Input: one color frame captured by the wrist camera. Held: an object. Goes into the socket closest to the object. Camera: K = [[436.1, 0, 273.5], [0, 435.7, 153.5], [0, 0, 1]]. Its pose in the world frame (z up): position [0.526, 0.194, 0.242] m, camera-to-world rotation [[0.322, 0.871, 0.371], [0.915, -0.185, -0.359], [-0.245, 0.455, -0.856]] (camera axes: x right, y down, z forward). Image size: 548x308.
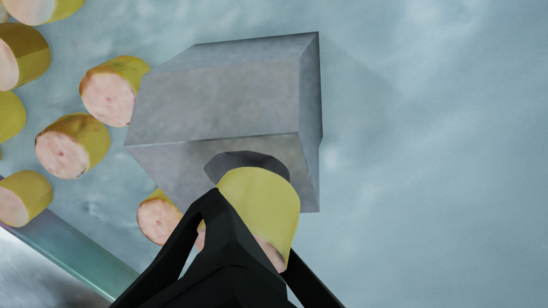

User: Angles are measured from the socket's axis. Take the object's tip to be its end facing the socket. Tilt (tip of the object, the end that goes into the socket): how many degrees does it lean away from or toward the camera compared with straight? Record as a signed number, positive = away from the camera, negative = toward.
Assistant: 8°
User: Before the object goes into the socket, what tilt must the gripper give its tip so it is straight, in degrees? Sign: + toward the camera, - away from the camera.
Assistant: +8°
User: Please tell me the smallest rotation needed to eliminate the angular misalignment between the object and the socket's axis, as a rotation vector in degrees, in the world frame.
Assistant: [-7, 13, 4]
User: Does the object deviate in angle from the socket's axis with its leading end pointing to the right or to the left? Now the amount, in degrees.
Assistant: Right, 13°
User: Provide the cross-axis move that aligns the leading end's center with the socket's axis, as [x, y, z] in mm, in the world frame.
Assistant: [1.2, -7.9, -0.7]
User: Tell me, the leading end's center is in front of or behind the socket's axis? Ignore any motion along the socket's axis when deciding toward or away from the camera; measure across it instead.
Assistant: In front
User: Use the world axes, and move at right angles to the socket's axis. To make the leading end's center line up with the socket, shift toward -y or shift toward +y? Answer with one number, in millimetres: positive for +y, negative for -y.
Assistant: -7.9
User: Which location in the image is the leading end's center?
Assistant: (261, 190)
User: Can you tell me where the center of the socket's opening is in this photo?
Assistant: (248, 174)
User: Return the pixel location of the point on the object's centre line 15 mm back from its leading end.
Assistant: (251, 218)
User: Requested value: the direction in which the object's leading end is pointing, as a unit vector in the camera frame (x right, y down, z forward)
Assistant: [0.26, -0.72, 0.65]
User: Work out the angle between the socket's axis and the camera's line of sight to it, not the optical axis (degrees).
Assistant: 60°
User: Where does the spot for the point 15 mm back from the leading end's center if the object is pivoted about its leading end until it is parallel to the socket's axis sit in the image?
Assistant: (259, 222)
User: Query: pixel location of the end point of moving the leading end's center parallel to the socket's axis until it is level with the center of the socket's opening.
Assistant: (263, 169)
